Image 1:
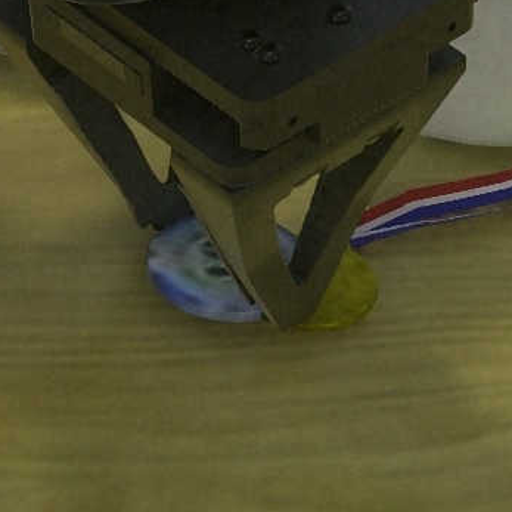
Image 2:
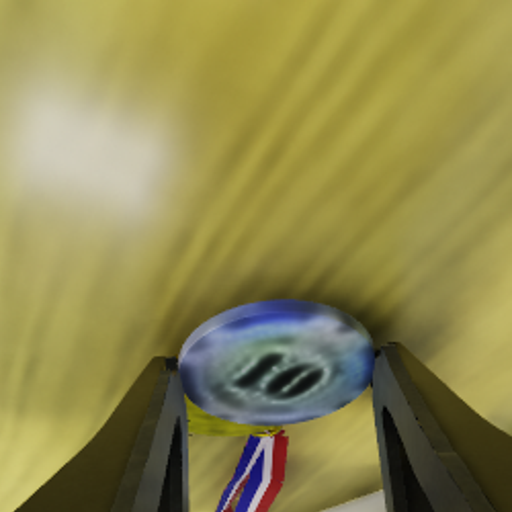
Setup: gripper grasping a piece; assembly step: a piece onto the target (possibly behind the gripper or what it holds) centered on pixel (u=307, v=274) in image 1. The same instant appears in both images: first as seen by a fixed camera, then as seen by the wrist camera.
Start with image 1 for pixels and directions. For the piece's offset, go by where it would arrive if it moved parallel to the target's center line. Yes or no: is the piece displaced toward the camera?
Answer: Yes
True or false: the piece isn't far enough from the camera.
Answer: True
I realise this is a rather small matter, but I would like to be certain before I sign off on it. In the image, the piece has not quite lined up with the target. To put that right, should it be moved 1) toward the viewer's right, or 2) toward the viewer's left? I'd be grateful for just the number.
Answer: 1
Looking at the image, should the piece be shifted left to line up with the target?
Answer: No
